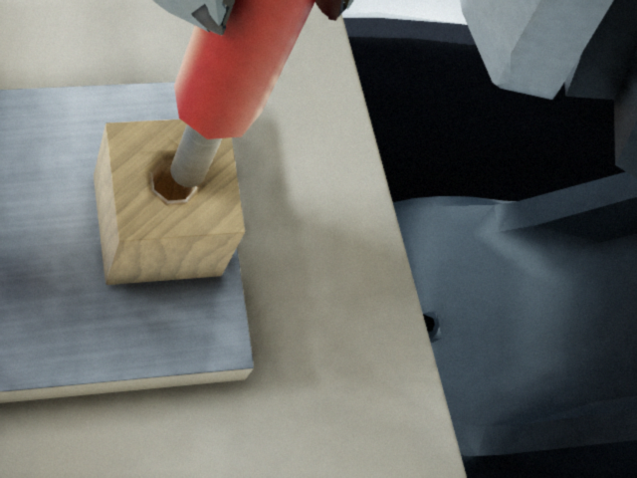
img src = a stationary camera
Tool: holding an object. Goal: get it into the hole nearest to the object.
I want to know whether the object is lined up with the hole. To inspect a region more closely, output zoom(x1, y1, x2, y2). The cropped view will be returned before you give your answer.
zoom(100, 80, 250, 230)
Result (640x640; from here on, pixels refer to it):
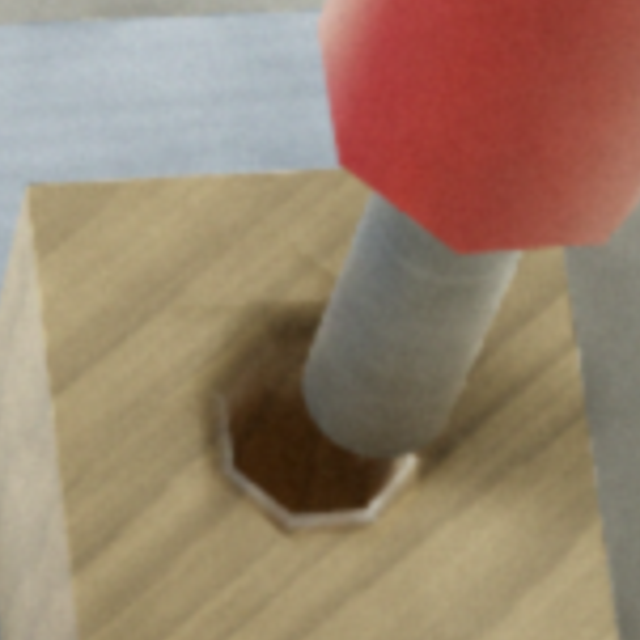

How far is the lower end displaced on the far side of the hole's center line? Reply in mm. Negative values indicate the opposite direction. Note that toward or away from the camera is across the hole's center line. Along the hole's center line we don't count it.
1.9

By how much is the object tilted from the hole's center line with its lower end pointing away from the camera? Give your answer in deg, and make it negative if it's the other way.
-1
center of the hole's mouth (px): (323, 415)
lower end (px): (377, 391)
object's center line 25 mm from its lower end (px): (451, 211)
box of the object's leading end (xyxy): [301, 320, 452, 462]
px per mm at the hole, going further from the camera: 16.6
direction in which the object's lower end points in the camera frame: [-0.23, 0.34, 0.91]
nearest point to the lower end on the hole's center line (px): (326, 405)
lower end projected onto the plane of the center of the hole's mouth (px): (373, 401)
